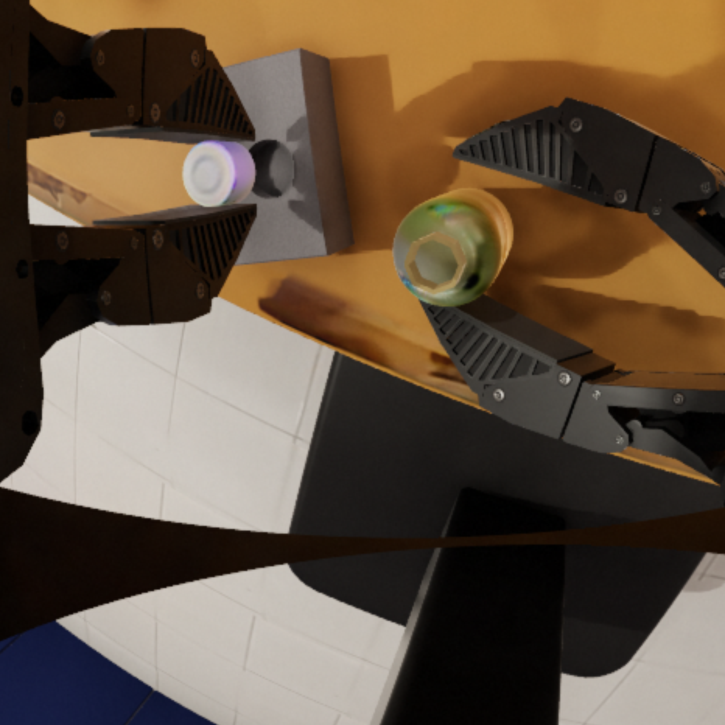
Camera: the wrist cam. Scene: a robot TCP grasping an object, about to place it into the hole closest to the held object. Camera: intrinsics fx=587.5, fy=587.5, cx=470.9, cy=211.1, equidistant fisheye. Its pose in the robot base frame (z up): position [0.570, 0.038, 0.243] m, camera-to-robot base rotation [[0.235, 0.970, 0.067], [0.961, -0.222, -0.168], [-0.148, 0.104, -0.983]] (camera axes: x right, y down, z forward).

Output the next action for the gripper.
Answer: Move the object 2.9 mm nearer to the camera. Then slide it straight in.
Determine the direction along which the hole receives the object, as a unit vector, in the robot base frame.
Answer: [0.00, 0.00, -1.00]
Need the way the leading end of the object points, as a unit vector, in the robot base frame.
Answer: [0.01, -0.02, -1.00]
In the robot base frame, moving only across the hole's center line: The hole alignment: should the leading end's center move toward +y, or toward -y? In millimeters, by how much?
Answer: 2.8 mm +y
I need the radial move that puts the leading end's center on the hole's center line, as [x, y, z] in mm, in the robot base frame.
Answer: [0.4, 2.8, 0.0]
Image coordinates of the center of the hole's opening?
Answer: [268, 169]
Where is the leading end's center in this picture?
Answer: [229, 172]
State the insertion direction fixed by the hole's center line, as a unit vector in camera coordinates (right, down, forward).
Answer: [0.15, -0.10, 0.98]
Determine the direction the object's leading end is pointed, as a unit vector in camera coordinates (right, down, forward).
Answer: [0.13, -0.09, 0.99]
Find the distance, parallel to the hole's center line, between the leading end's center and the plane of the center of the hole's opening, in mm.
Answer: 25.1 mm
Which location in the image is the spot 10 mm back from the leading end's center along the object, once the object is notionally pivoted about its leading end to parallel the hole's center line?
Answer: [215, 173]
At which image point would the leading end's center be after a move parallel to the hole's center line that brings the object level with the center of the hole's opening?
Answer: [262, 169]
